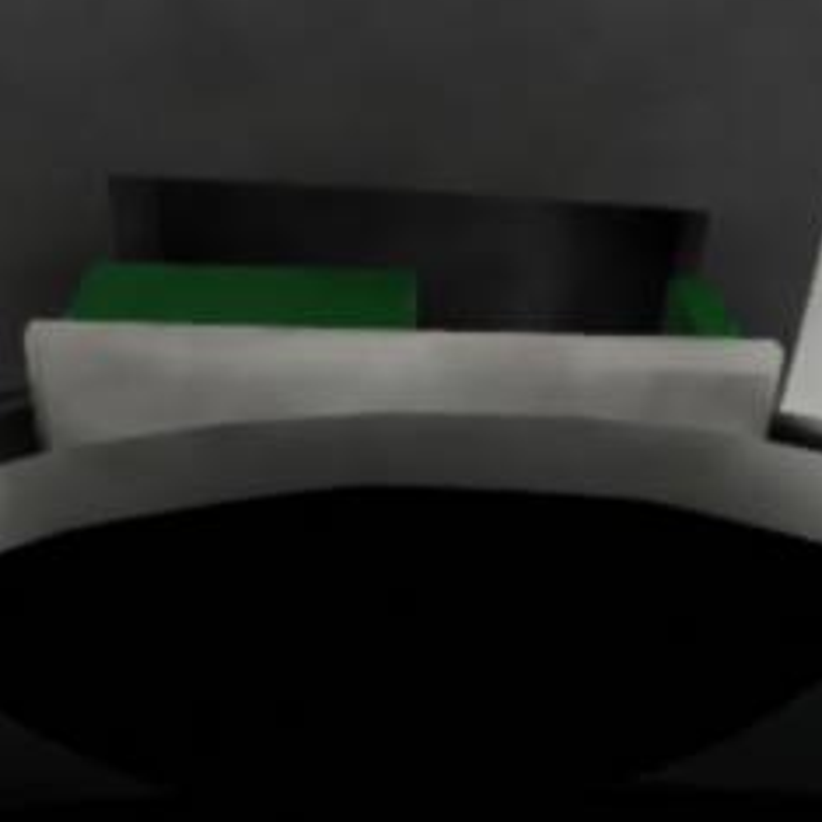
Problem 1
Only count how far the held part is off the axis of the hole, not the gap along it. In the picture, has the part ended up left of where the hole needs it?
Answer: No
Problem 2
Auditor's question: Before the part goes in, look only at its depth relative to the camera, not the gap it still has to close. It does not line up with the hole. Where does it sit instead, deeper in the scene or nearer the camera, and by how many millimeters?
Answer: Deeper in the scene, 3.7 mm
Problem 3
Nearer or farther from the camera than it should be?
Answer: farther
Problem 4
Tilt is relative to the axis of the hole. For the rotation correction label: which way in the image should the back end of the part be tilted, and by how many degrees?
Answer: Left, 5°
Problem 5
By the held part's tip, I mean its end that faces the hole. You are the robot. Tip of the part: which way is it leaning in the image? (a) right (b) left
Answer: b
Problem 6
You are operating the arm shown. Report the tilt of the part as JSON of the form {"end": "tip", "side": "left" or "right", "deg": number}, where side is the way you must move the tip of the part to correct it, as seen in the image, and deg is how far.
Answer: {"end": "tip", "side": "right", "deg": 5}
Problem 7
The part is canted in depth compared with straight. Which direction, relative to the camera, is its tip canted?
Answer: Away from the camera
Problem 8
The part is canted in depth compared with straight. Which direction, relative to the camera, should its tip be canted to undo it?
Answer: Toward the camera
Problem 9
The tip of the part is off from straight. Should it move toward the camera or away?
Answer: toward
